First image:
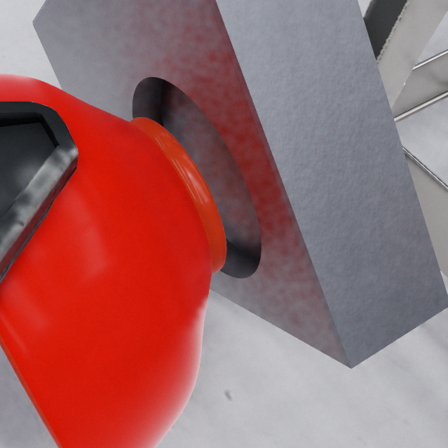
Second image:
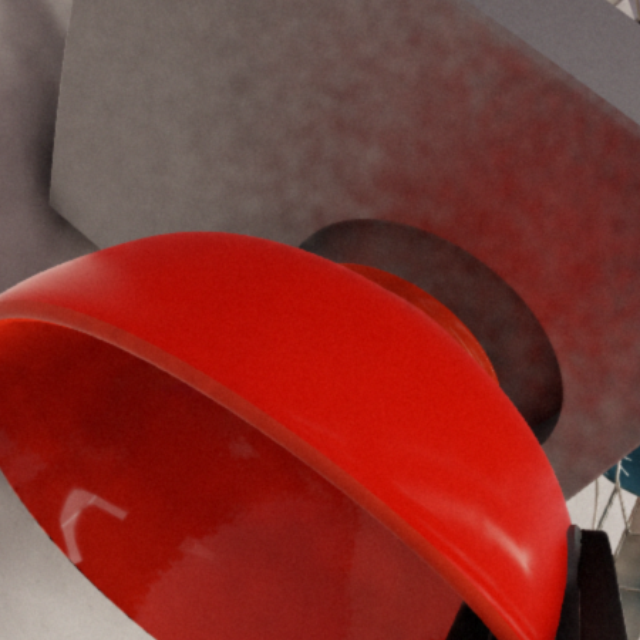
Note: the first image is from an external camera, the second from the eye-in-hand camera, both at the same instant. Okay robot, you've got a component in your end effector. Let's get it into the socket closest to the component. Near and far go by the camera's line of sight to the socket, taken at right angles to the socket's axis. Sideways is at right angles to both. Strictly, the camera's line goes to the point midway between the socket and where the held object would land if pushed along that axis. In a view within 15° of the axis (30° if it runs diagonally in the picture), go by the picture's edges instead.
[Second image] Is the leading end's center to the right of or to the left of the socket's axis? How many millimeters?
left, 2.9 mm
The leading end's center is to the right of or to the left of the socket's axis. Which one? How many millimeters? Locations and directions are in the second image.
left, 2.9 mm
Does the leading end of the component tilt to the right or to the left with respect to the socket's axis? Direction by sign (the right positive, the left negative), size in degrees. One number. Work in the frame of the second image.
0
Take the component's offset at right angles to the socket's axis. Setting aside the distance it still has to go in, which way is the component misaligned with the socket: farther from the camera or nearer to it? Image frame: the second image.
Farther
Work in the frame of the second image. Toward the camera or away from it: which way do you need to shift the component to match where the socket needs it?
Toward
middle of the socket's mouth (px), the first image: [188, 180]
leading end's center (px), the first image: [175, 194]
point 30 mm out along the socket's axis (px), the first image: [96, 229]
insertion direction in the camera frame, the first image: [0.88, -0.45, 0.17]
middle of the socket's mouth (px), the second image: [414, 354]
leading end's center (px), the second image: [387, 365]
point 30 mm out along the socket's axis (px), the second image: [335, 461]
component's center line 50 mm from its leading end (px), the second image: [243, 559]
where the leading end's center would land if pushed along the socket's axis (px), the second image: [397, 352]
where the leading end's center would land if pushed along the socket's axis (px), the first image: [187, 188]
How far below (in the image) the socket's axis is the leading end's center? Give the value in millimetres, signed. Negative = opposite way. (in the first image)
1.7
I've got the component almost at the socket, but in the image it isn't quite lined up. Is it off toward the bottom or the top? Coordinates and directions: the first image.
bottom
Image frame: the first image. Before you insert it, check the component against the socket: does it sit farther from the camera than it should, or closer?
Farther
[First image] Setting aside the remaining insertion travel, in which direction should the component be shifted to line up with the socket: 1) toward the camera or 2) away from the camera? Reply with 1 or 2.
1
